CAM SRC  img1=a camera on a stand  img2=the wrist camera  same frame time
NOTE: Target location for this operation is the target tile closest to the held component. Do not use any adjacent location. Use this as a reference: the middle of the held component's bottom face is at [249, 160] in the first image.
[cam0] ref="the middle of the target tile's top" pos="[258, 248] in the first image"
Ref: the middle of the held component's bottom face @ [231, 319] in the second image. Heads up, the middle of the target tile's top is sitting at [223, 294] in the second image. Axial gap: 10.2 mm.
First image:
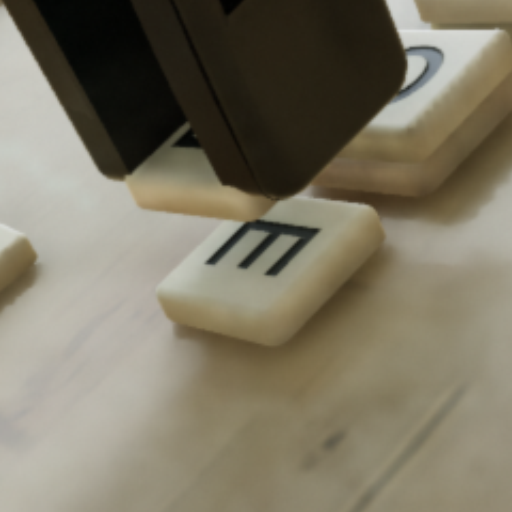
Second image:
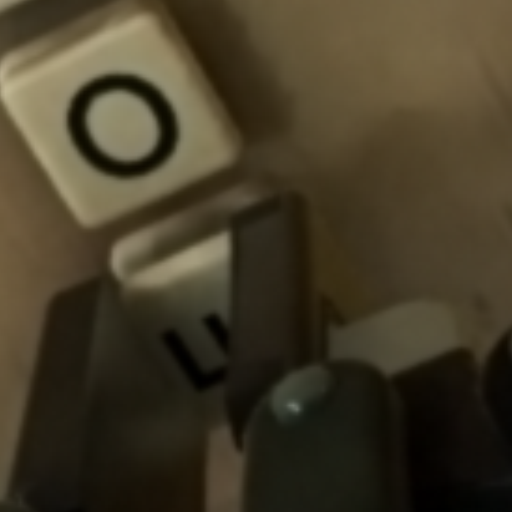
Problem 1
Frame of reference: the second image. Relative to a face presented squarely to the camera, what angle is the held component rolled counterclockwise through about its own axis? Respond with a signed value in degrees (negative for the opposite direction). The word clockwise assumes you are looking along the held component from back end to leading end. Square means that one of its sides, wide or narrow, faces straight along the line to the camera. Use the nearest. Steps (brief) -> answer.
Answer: Across its leading end, its midline runs from [150, 355] to [313, 280]
Square to the camera, that would run from [138, 317] to [324, 319]
So it's rolled about 29° counterclockwise
Answer: 29

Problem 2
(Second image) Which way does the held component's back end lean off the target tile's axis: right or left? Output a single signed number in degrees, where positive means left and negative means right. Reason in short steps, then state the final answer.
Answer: Leading end at [231, 319]
10 mm back along its center line: [230, 371]
If it were straight, that would be at [231, 371]
The difference has a component of 1.1 px left
At about 10.34 px/mm, that's 1.1 / 10.34 = 0.1 mm
Its back end leans asin(0.1 / 10) = 1° that way, so its leading end points right
Answer: 1

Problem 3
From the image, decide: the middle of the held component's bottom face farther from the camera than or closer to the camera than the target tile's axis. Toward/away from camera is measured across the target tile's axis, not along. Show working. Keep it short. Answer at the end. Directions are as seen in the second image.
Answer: The second image: leading end at [231, 319], target tile at [223, 294]
The first image: leading end at [249, 160], target tile at [258, 248]
Let g be the gap along the axis, d the offset away from the second image's camera, and s the offset to the right in the second image
s ≈ 0.8 mm
In the second image it looks 2.5 mm out along the axis: 0.51 g + 0.86 d = 2.5
In the first image it looks 8.6 mm out along the axis: 0.86 g - 0.06 d - 0.5 s = 8.6
Solving: g = 10.2 mm, d = -3.2 mm
Answer: Closer

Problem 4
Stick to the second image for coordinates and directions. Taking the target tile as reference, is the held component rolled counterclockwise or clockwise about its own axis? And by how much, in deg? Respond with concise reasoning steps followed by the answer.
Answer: Across its leading end, its midline runs from [150, 355] to [313, 280]
Matched to the target tile, that would run from [149, 354] to [314, 282]
So it's rolled about 1° counterclockwise
Answer: Counterclockwise, 1°

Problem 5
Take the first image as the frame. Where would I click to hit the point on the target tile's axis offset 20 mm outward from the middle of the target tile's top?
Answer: [183, 95]

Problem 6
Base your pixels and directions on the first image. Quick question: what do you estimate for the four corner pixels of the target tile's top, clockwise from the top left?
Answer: [145, 291], [254, 185], [379, 201], [264, 319]

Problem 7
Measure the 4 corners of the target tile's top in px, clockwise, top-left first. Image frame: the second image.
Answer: [104, 262], [261, 190], [341, 324], [188, 391]

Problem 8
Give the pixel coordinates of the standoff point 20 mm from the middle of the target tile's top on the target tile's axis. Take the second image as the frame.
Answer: [224, 395]

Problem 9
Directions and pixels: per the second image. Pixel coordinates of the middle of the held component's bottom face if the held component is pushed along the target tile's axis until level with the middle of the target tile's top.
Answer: [230, 270]

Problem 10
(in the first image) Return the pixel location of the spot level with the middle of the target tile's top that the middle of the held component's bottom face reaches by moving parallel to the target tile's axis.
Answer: [286, 236]

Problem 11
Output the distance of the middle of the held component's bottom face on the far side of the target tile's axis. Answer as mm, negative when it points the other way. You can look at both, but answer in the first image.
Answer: -0.4
